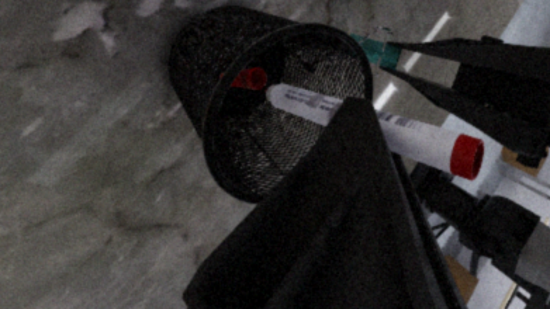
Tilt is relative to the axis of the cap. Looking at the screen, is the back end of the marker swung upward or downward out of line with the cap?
downward
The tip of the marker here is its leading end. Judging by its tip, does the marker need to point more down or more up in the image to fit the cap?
down
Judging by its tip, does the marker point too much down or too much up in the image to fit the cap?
up
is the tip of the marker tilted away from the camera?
yes
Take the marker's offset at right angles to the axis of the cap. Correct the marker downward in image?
No
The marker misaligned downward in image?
Yes
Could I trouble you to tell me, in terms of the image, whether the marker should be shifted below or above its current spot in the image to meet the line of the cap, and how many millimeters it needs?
Above, 7.5 mm
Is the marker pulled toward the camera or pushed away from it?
pulled
